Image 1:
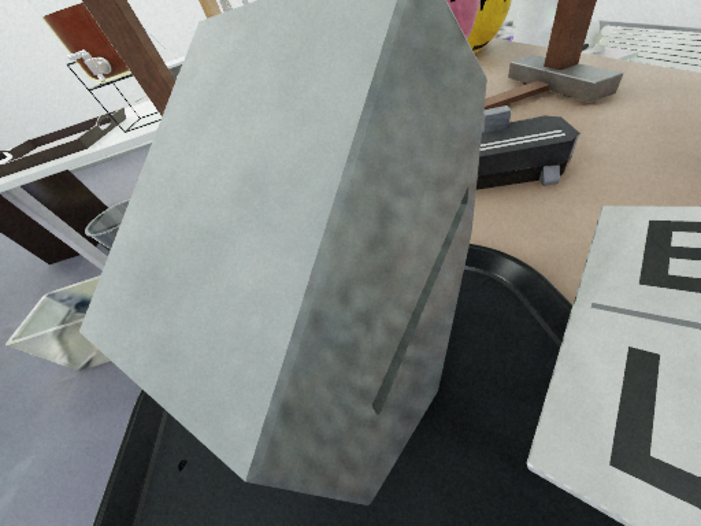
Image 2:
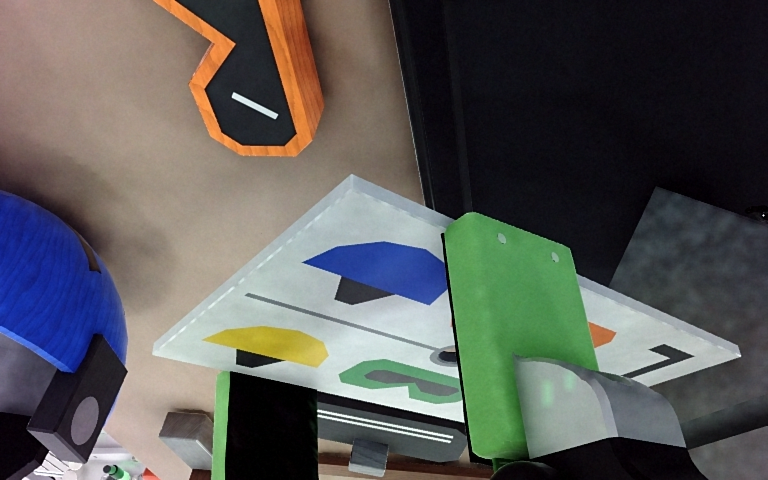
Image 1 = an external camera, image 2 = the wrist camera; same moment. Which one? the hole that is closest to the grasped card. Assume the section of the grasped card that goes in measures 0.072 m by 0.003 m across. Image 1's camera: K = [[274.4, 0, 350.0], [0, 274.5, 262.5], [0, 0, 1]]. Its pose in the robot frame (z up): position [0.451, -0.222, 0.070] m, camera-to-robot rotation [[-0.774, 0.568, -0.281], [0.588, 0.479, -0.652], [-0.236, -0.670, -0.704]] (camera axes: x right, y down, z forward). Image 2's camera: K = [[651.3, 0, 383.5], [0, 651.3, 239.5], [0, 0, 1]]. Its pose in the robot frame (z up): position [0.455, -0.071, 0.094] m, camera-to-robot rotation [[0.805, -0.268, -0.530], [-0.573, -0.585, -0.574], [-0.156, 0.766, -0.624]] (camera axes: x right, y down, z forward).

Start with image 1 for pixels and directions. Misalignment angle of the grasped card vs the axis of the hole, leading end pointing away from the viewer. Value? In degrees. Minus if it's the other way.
15

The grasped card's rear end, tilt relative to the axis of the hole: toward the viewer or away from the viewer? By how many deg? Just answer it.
Toward, 15°

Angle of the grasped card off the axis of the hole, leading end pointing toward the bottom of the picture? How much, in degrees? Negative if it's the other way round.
2

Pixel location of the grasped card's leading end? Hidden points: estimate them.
(573, 305)

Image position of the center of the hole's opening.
(433, 275)

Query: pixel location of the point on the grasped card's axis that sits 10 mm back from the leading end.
(636, 318)

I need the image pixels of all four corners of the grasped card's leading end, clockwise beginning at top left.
(601, 206), (600, 214), (527, 467), (526, 462)

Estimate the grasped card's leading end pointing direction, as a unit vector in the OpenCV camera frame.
[-0.70, -0.15, 0.69]

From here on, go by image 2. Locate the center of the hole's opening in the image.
(693, 433)

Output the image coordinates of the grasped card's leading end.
(607, 394)

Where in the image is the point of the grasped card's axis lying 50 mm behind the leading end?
(474, 354)

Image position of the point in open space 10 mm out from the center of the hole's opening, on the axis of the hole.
(668, 421)

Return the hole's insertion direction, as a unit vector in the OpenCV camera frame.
[0.85, 0.43, 0.31]

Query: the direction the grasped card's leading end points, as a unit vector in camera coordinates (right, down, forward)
[0.79, 0.31, 0.54]

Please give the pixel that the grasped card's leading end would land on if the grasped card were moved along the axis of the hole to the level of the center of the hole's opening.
(691, 434)

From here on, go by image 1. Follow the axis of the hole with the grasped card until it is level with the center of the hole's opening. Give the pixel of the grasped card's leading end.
(434, 273)

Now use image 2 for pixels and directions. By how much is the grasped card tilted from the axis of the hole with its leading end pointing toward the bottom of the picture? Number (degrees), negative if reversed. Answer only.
-6
